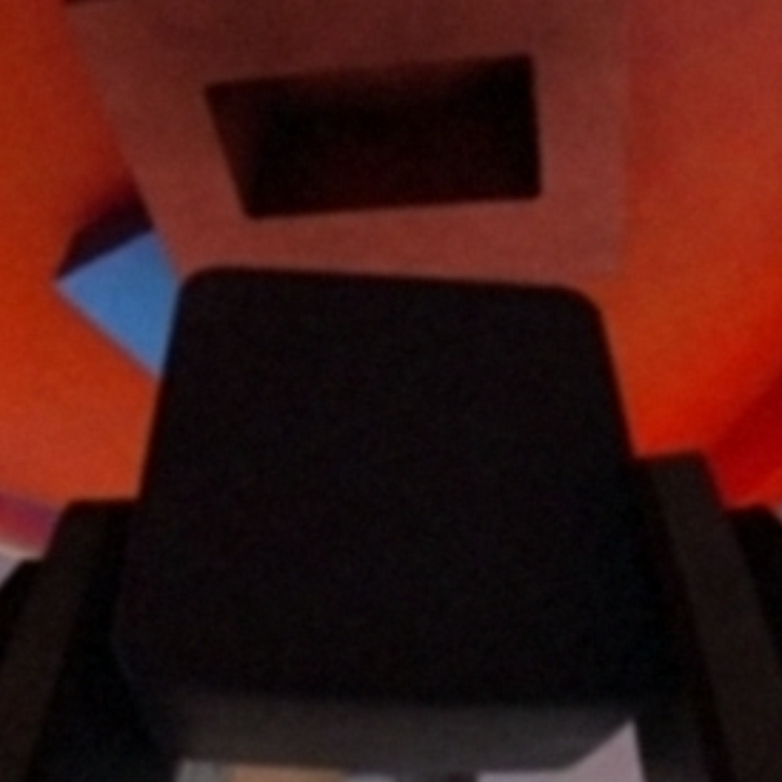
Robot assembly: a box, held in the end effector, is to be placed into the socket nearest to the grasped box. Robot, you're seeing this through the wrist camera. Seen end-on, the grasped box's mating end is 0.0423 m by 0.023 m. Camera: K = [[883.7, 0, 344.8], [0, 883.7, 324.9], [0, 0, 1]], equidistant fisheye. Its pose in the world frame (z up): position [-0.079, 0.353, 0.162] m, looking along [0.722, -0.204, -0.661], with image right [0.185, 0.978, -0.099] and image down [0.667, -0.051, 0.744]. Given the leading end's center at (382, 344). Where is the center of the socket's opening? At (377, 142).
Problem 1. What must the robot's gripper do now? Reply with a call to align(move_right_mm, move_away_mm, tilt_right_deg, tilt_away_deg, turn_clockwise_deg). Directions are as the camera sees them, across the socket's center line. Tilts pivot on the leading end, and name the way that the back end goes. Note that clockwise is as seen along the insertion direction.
align(-3.2, -1.7, -5, 1, -15)

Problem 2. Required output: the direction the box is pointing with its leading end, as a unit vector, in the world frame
[0.00, -0.09, -1.00]

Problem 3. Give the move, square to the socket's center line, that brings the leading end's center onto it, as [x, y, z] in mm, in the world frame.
[-2.4, -2.7, 0.0]

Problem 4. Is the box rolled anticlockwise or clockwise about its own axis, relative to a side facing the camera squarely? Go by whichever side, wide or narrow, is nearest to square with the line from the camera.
clockwise

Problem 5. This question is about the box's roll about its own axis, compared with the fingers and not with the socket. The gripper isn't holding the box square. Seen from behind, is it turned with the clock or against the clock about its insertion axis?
It's turned with the clock.

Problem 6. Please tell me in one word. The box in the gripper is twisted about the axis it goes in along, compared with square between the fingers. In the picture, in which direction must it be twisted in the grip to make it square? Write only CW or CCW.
CCW

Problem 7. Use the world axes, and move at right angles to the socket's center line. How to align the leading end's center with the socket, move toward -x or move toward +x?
-x

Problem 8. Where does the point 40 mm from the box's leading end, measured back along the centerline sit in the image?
(388, 709)

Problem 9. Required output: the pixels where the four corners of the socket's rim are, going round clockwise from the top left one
(200, 85), (534, 51), (542, 198), (246, 220)

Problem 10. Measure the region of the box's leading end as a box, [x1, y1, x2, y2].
[189, 257, 590, 415]

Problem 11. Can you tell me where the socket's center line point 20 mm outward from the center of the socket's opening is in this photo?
(365, 243)

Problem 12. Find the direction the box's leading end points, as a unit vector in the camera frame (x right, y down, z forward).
[0.01, -0.74, 0.68]

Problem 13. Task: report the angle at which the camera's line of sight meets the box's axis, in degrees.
49 degrees

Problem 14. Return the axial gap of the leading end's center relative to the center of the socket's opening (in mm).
33.7 mm

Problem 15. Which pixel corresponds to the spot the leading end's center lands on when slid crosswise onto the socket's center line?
(354, 331)

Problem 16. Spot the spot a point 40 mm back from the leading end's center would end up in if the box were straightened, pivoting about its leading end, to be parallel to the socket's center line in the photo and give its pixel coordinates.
(345, 709)

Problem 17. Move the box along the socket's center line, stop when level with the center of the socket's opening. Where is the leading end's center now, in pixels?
(399, 154)
